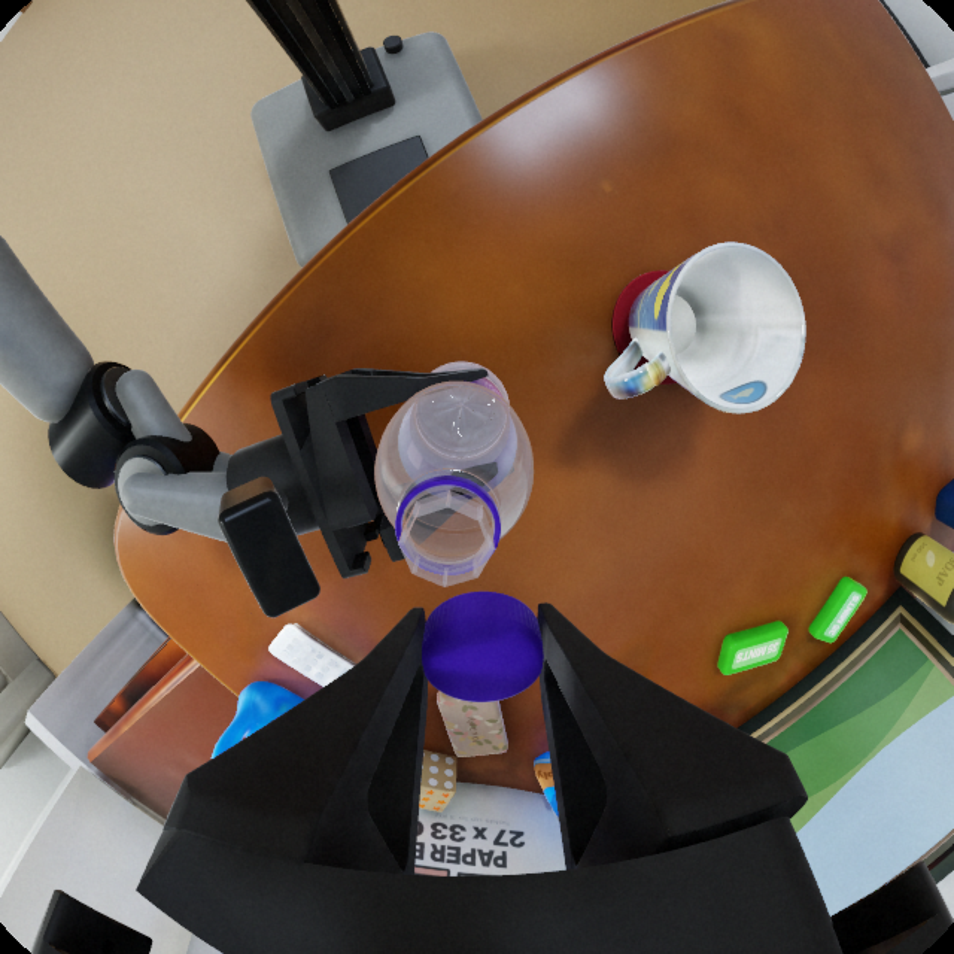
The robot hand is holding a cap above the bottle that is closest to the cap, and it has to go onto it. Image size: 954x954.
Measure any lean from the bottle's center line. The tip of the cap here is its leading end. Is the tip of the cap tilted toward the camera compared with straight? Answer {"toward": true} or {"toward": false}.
{"toward": true}

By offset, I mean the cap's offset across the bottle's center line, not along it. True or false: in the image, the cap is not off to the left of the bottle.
True

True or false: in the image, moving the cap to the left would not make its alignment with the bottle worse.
True

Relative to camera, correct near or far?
Near
